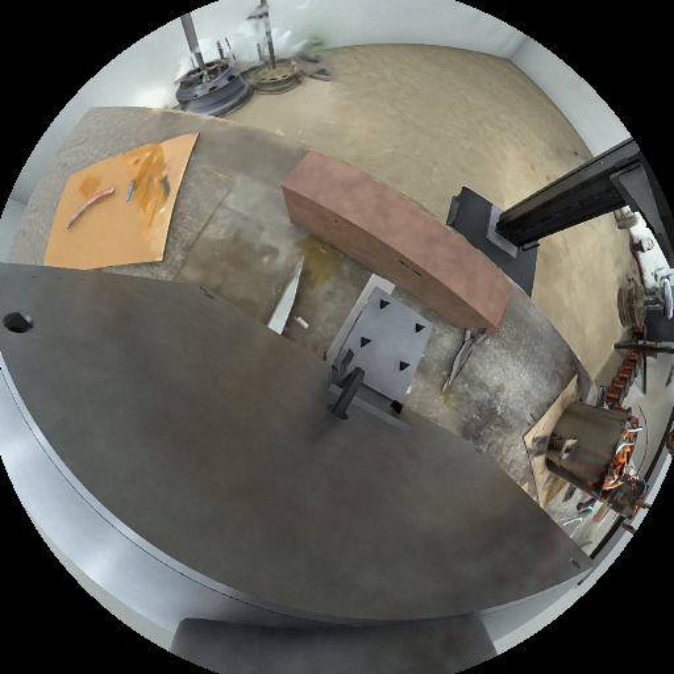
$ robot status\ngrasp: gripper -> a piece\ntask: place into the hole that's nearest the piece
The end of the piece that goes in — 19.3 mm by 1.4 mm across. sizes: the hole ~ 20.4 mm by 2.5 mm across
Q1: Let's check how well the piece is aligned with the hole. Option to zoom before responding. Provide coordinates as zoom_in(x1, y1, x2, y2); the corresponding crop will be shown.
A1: zoom_in(310, 210, 450, 350)
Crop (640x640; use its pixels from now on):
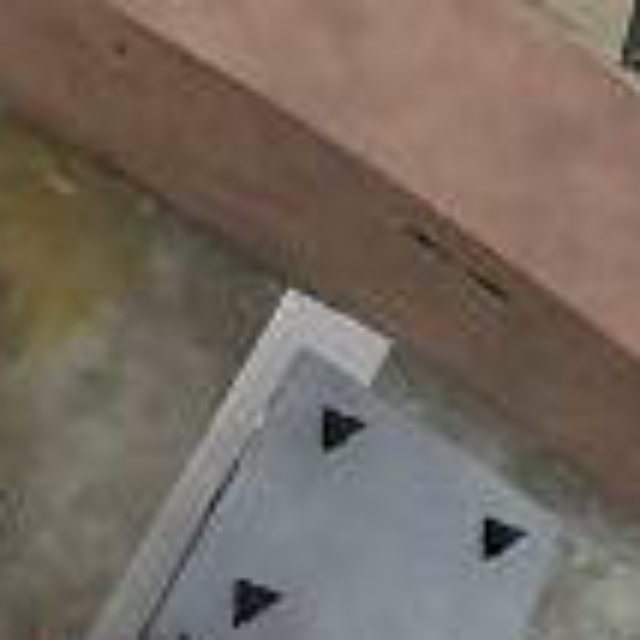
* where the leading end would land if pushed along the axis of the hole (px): (392, 229)
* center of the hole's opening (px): (458, 263)
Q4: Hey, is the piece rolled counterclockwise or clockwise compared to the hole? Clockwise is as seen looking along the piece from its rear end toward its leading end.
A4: counterclockwise
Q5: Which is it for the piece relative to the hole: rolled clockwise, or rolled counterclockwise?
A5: counterclockwise
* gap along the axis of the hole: 17 mm
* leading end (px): (342, 314)
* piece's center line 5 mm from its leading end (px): (326, 340)
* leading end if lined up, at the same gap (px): (408, 349)
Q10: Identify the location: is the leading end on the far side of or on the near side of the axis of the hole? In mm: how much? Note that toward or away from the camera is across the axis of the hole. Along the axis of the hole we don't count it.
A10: Can't tell exactly from this view: probably between 0 mm and 11 mm to the far side. I'd look again from closer, or from another side.
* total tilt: 2°
